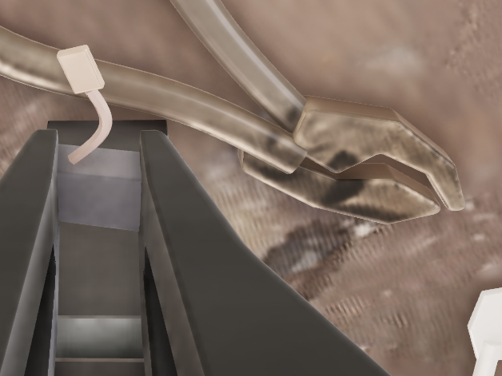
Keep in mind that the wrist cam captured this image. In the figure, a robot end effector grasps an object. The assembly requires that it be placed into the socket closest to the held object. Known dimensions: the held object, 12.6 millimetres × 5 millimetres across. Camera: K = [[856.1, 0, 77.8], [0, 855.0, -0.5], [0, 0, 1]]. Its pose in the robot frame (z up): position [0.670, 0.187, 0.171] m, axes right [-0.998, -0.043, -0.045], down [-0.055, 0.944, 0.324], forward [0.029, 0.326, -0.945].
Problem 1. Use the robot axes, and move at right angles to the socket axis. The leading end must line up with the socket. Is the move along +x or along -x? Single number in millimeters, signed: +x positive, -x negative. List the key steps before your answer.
Move right ≈ 0.3 mm, along [-1.00, -0.08, -0.04]
Move farther from the camera ≈ 0.3 mm, along [0.04, 0.00, -1.00]
x: 0.3 × -1.0 + 0.3 × 0.04 = -0.3 mm
Final answer: -0.3

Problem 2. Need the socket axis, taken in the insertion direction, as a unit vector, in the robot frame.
[-0.08, 1.00, 0.00]

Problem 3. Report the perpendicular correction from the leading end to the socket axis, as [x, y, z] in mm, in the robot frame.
[-0.3, 0.0, -0.3]

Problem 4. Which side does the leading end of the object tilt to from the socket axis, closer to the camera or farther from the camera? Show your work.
If it were straight, the object would be seen about 57° from end-on
It's seen about 41° from end-on
Its tail end leans 57 - 41 = 16° closer to the camera, so its leading end points farther from the camera
Final answer: Farther

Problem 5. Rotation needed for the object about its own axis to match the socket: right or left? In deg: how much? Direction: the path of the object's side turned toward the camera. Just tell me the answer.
Right, 8°

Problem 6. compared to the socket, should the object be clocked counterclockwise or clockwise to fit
counterclockwise

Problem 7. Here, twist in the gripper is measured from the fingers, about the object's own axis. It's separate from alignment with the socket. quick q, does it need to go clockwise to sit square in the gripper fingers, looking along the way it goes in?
no

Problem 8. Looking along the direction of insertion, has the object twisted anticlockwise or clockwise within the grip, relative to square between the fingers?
clockwise
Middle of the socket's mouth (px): [105, 337]
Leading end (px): [99, 213]
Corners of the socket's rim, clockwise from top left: [52, 318], [158, 318], [161, 358], [48, 357]
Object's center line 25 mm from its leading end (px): [93, 73]
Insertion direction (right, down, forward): [0.03, 0.95, 0.32]
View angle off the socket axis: 50°
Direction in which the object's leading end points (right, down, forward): [0.04, 0.81, 0.58]
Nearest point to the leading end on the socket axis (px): [101, 211]
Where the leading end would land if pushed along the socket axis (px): [103, 339]
